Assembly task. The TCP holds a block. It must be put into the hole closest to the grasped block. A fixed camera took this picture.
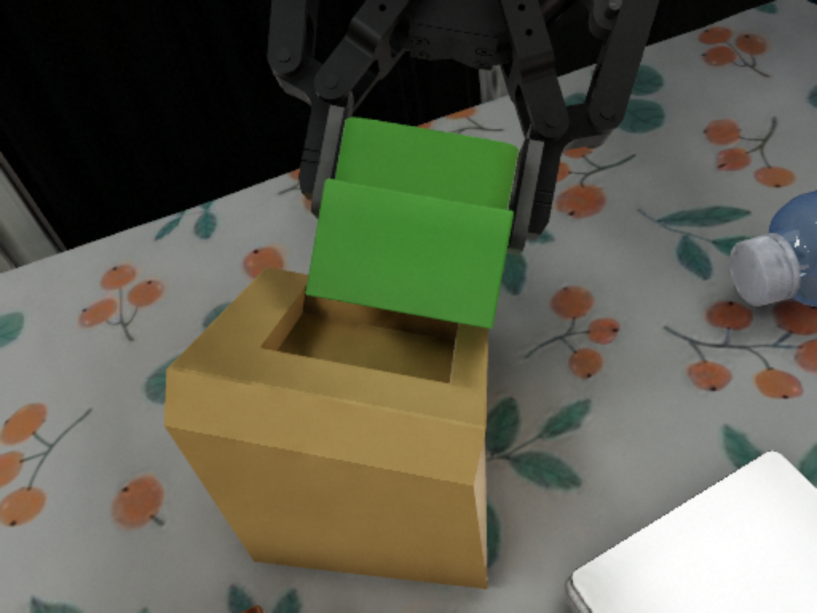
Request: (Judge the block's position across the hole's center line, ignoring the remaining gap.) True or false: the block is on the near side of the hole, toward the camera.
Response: True
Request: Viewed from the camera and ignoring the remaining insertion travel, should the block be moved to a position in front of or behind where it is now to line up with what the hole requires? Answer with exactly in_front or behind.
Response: behind
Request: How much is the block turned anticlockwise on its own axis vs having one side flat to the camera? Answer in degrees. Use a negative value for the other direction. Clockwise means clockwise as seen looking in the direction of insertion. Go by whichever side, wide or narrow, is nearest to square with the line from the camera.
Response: -4
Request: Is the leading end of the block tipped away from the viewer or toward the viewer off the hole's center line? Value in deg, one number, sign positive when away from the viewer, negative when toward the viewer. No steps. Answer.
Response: -18
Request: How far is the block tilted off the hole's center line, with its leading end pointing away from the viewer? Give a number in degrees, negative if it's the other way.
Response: -18
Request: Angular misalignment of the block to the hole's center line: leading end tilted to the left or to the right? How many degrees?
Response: Left, 1 degree
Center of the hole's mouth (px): (370, 329)
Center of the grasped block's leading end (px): (404, 308)
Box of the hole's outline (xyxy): [259, 285, 460, 384]
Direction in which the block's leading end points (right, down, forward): [-0.18, 0.98, 0.04]
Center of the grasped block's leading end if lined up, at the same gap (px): (374, 298)
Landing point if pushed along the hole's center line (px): (399, 340)
